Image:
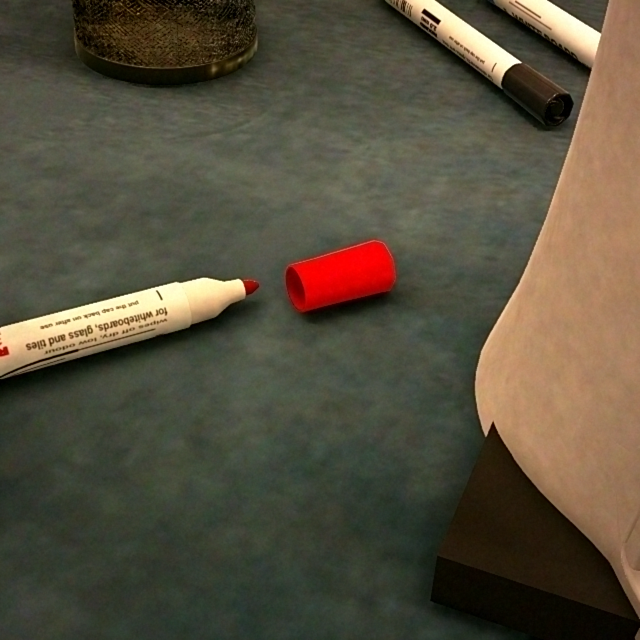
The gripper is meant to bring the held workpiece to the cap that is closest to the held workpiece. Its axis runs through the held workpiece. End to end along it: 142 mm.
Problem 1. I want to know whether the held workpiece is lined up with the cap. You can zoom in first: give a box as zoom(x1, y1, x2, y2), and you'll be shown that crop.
zoom(140, 190, 330, 380)
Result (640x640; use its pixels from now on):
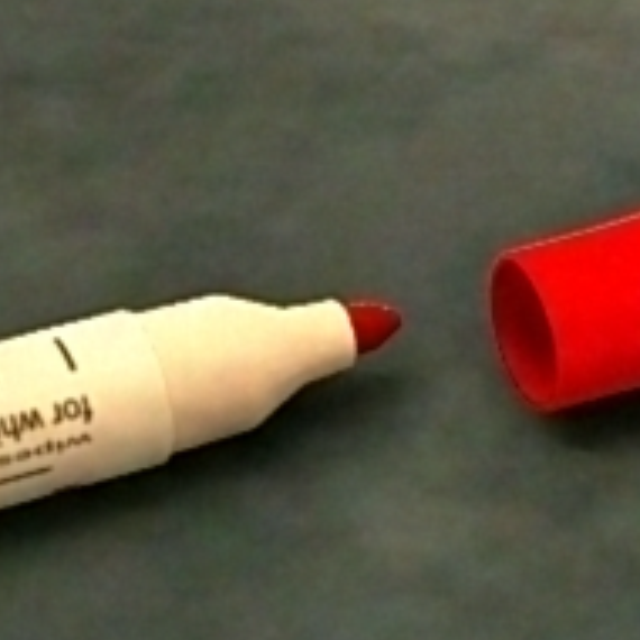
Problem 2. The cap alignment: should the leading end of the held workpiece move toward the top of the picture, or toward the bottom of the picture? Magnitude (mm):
down, 4.4 mm
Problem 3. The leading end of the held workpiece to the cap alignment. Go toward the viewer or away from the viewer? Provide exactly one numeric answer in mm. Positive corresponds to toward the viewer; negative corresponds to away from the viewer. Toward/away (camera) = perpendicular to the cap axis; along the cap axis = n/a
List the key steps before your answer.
Leading end at [398, 318], cap at [523, 333]
Gap along the axis ≈ 8.5 mm
Pushed straight in, it lands at [479, 297]
Its miss has a component of 33.6 px away from the viewer
Scale that way ≈ 3.84 px/mm
Offset = 33.6 / 3.84 = 8.8 mm
Answer: 8.8
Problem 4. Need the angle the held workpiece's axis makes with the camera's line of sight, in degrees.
69°
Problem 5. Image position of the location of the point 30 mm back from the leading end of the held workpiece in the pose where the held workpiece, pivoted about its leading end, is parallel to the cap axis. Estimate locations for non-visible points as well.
[101, 398]
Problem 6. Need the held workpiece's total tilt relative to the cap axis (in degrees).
2°
